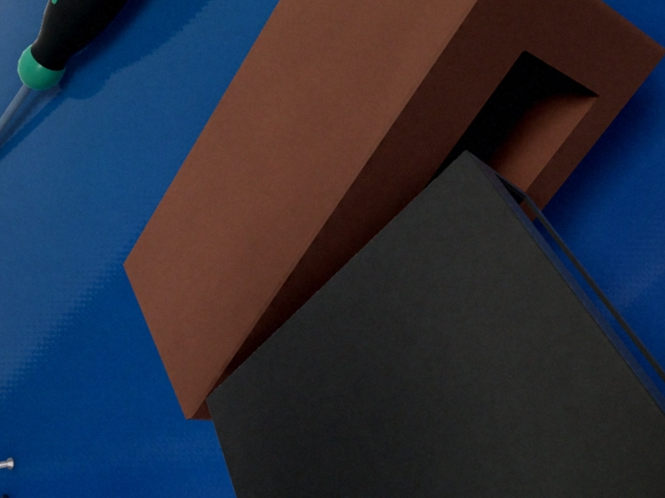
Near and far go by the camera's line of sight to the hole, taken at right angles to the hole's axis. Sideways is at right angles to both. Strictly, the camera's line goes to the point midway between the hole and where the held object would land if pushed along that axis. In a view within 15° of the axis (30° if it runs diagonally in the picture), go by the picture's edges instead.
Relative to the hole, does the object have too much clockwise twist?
Yes.
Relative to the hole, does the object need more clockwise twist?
No.
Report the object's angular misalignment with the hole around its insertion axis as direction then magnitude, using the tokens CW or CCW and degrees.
CW 9
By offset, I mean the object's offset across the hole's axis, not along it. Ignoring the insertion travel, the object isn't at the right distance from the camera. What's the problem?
It's too close to the camera.
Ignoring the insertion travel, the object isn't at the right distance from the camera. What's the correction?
Move it farther from the camera.
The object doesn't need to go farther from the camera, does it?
Yes, it does.
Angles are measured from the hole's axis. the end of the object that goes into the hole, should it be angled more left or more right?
left
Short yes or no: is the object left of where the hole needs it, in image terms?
Yes
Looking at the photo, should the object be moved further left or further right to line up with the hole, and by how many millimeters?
Further right, 23 mm
